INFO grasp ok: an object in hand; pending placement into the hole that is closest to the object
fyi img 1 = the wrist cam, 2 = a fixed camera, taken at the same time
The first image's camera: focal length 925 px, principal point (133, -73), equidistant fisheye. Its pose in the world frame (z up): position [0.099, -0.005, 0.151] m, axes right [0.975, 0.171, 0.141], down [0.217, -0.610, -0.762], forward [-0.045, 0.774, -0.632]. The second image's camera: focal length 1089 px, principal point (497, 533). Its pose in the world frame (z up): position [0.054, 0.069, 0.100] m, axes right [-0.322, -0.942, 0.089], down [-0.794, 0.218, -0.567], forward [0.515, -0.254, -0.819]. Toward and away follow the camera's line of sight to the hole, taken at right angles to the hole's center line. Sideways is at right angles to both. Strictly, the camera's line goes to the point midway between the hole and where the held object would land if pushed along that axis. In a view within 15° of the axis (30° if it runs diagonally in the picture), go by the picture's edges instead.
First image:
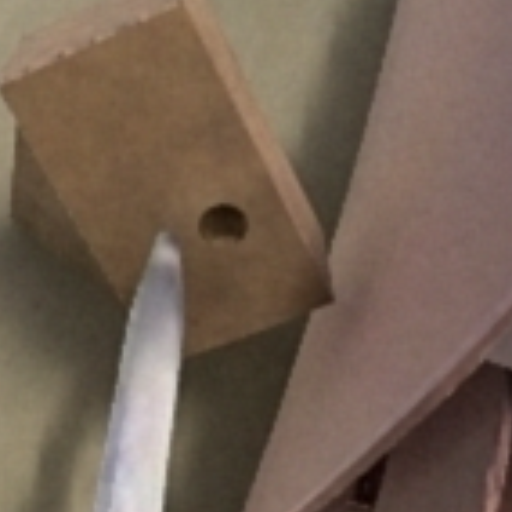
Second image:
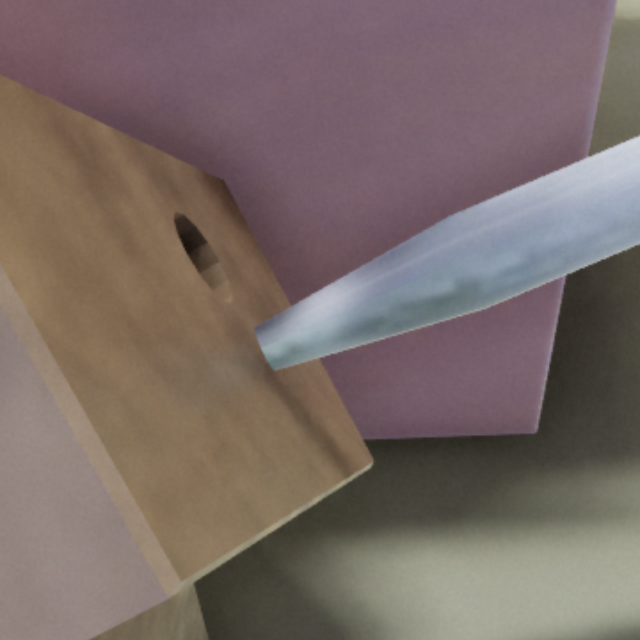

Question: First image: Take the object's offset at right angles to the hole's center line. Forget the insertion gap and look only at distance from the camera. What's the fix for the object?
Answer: Move it toward the camera.
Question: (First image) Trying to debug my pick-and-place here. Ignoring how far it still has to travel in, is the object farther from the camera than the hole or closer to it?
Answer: Farther
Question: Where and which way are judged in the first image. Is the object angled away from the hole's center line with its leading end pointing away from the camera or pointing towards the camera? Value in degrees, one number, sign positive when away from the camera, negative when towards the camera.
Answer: -7
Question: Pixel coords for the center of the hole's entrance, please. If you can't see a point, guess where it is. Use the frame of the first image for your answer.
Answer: (223, 225)
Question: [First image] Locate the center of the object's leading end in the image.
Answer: (167, 241)
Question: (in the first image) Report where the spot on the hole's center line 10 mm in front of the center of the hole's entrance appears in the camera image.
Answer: (222, 266)
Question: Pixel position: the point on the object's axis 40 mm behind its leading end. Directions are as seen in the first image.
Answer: (136, 480)
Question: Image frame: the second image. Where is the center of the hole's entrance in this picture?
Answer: (204, 258)
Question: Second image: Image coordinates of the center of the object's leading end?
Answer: (264, 349)
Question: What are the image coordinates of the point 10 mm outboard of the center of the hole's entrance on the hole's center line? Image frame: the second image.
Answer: (330, 187)
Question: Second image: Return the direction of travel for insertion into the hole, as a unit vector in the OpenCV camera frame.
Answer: [-0.89, 0.45, 0.13]
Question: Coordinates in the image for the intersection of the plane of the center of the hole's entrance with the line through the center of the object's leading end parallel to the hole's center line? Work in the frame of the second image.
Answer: (251, 356)
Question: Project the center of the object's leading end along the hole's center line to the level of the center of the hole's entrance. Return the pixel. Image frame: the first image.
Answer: (167, 237)
